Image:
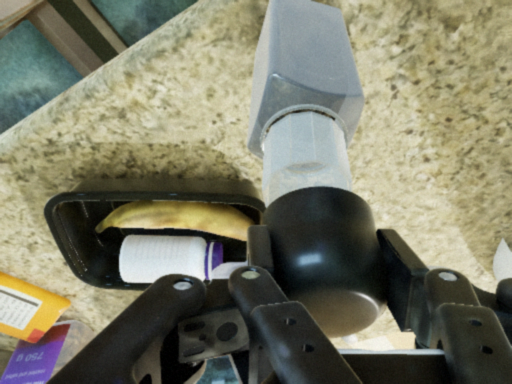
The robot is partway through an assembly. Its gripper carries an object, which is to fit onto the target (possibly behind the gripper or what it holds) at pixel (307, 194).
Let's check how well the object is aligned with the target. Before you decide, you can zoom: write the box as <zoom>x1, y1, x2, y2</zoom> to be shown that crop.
<zoom>190, 94, 480, 384</zoom>
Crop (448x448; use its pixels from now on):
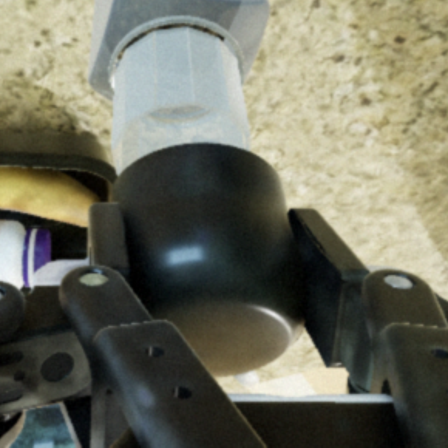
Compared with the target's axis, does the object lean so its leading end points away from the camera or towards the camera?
towards
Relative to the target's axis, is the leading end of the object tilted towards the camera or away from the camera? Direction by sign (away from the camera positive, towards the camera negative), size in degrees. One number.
-4
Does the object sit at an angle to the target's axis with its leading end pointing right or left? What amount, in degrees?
0 degrees
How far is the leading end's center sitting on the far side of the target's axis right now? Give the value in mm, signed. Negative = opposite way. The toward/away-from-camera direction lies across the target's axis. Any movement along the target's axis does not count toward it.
0
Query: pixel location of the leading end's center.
[195, 201]
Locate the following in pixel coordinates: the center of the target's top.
[181, 155]
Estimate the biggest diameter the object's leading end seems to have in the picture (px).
174
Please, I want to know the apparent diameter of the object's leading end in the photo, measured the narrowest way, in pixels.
107
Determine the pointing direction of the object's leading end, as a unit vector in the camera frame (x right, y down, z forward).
[0.02, -0.74, 0.67]
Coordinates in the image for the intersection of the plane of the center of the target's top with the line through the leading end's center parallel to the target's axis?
[191, 154]
